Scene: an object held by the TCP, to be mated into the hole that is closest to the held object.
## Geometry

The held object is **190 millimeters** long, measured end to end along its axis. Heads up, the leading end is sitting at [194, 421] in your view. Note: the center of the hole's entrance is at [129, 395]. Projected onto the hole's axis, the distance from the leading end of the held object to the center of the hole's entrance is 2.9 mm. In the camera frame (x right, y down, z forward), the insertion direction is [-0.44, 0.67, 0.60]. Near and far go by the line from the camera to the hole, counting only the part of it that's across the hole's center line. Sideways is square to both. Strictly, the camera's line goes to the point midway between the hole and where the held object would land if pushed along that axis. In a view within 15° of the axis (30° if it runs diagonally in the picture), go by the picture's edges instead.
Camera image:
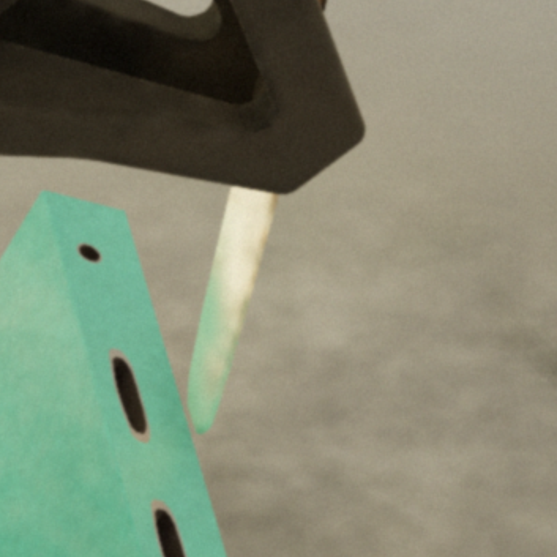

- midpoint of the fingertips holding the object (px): [301, 124]
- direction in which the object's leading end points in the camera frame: [-0.18, 0.73, 0.66]
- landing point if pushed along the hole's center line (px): [184, 434]
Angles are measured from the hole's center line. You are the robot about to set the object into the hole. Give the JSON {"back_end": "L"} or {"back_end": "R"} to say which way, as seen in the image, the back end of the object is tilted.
{"back_end": "L"}
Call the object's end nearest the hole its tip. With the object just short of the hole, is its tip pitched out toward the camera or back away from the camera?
Back away from the camera
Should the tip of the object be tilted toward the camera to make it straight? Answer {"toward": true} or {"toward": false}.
{"toward": true}
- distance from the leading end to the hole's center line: 1.01 cm
